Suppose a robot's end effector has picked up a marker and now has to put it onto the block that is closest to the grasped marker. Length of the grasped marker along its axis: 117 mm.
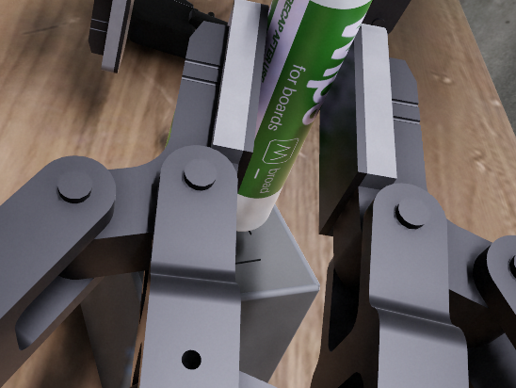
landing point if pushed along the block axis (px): x=222, y=243
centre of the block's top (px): x=206, y=227
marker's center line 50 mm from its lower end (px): x=284, y=88
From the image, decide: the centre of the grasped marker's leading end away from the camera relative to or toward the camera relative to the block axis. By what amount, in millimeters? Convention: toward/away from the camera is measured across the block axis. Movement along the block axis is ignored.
toward, 4 mm
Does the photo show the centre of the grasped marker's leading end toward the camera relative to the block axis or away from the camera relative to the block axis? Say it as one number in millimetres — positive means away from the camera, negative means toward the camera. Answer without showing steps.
-4
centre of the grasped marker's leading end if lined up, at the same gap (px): x=220, y=185
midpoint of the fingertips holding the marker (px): x=295, y=69
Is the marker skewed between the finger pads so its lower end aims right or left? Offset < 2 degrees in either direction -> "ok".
ok
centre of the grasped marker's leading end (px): x=238, y=202
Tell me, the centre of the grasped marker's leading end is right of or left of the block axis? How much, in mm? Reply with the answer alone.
right, 6 mm
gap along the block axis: 17 mm
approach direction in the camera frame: [-0.24, 0.74, 0.63]
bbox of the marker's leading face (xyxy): [205, 173, 270, 232]
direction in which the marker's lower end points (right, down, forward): [-0.15, 0.52, 0.84]
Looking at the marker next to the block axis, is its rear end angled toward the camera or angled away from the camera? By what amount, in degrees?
toward, 18 degrees
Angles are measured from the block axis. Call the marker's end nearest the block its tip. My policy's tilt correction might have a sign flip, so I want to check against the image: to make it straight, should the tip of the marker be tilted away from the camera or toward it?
The tip should be tilted toward the camera.
